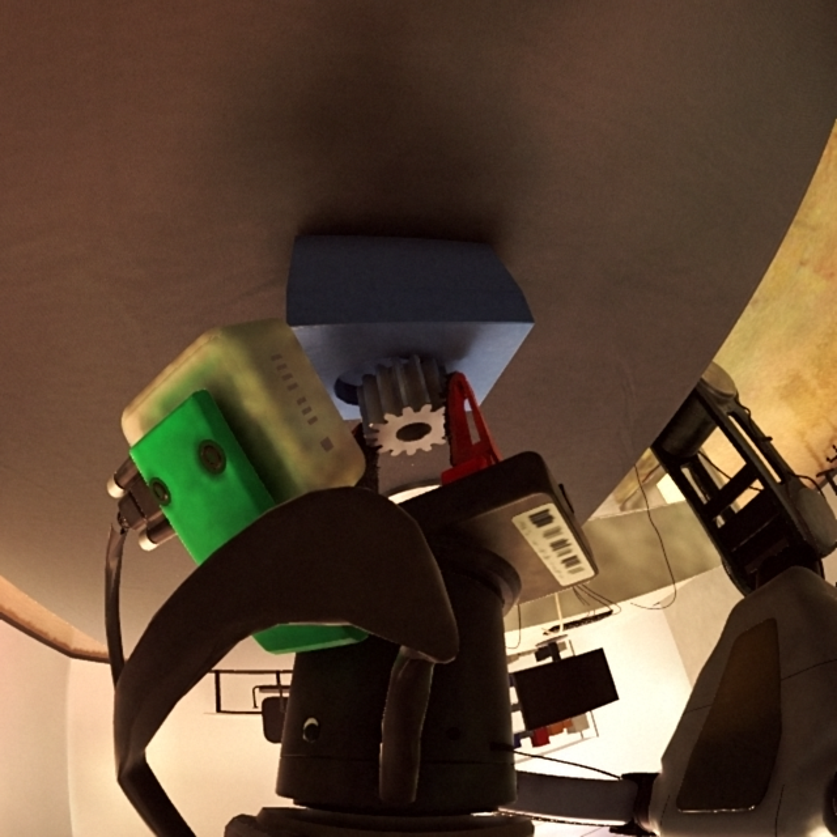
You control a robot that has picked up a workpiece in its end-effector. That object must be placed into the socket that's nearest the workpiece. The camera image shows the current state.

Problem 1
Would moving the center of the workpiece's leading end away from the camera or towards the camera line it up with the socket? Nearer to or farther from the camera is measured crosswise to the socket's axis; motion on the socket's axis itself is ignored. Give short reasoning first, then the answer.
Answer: Leading end at (402, 384), socket at (380, 384)
Gap along the axis ≈ 3.9 mm
Pushed straight in, it lands at (401, 377)
Its miss has a component of 3.3 px towards the camera
Scale that way ≈ 1.07 px/mm
Offset = 3.3 / 1.07 = 3.1 mm
Answer: Away
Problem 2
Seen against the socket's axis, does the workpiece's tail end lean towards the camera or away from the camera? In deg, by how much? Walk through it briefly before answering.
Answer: Leading end at (402, 384)
20 mm back along its center line: (411, 421)
If it were straight, that would be at (410, 424)
The difference has a component of 2.1 px towards the camera
At about 0.94 px/mm, that's 2.1 / 0.94 = 2.2 mm
Its tail end leans asin(2.2 / 20) = 6° that way, so its leading end points away from the camera
Answer: 6° towards
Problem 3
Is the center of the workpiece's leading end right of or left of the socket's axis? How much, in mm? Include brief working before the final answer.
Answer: Leading end at (402, 384), socket at (380, 384)
Gap along the axis ≈ 3.9 mm
Pushed straight in, it lands at (401, 377)
Its miss has a component of 21.6 px right
Scale that way ≈ 2.16 px/mm
Offset = 21.6 / 2.16 = 10.0 mm
Answer: 10.0 mm right
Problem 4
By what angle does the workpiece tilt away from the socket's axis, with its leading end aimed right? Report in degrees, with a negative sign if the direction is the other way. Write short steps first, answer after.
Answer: Leading end at (402, 384)
20 mm back along its center line: (411, 421)
If it were straight, that would be at (410, 424)
The difference has a component of 1.4 px right
At about 2.31 px/mm, that's 1.4 / 2.31 = 0.6 mm
Its tail end leans asin(0.6 / 20) = 2° that way, so its leading end points left
Answer: -2
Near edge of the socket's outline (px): (375, 359)
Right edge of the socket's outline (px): (427, 376)
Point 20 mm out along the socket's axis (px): (387, 423)
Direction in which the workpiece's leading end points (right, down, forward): [-0.20, -0.84, 0.51]
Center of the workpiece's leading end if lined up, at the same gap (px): (382, 391)
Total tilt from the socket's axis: 7°
